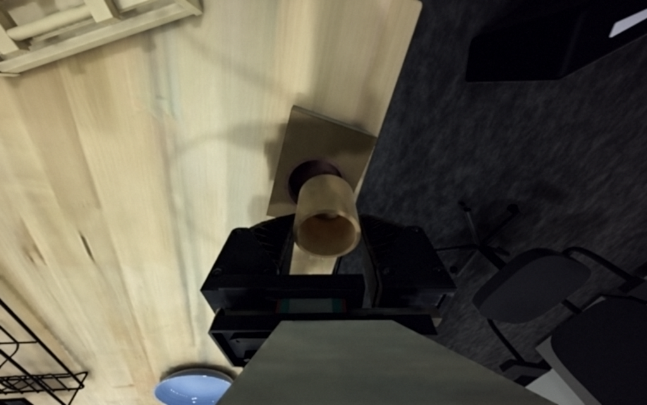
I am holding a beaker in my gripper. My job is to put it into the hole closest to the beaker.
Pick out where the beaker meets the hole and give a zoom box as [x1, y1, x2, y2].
[260, 130, 380, 250]
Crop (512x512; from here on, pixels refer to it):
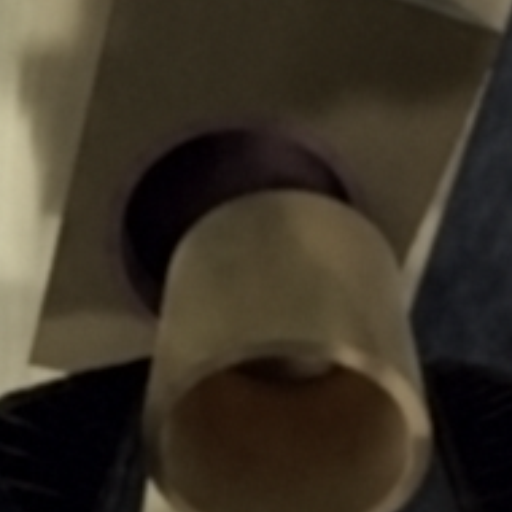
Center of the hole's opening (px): x=239, y=244
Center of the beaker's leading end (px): x=283, y=291
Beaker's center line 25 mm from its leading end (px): x=284, y=354
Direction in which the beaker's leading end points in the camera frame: [0.00, -0.59, 0.81]
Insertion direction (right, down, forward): [-0.08, -0.48, 0.87]
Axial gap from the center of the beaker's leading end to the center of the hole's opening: 5 mm
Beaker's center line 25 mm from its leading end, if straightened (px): x=293, y=343
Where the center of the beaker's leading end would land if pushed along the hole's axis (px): x=281, y=282
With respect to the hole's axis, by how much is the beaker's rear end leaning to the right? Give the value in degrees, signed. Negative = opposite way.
-6
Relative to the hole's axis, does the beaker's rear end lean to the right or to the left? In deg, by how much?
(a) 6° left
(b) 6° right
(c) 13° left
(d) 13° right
a
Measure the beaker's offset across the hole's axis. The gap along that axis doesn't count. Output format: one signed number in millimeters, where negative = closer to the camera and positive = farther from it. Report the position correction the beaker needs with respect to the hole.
-13
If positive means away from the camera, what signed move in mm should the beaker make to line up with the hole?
-13 mm
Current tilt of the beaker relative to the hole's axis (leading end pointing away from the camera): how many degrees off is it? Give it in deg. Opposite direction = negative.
-6
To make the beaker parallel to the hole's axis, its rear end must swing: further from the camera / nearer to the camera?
Nearer
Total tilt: 8°
